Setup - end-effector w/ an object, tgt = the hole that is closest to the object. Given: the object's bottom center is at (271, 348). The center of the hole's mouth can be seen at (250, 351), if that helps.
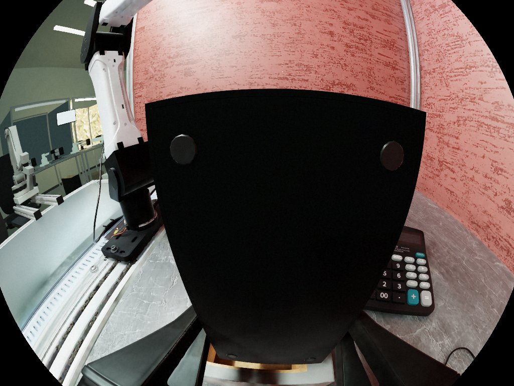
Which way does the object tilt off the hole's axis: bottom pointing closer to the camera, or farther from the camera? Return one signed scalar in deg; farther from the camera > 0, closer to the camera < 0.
-1

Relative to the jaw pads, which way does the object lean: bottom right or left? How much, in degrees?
1° left

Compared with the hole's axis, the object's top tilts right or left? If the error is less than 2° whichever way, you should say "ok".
ok

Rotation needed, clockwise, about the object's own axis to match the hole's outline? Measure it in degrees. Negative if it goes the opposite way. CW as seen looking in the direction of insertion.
0

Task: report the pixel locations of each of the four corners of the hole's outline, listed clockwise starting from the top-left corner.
(209, 329), (298, 336), (298, 369), (200, 360)

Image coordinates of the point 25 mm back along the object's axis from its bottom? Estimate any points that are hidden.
(273, 334)

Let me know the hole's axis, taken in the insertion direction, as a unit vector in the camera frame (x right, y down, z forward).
[0.01, 0.91, 0.40]

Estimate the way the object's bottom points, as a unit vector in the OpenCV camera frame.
[0.01, 0.92, 0.38]

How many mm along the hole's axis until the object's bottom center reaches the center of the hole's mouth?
Unclear at this size: probably 0 to 15 mm. A closer look would settle it.

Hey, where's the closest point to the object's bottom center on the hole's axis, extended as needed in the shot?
(250, 347)

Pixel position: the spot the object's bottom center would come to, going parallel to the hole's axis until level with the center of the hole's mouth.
(270, 351)
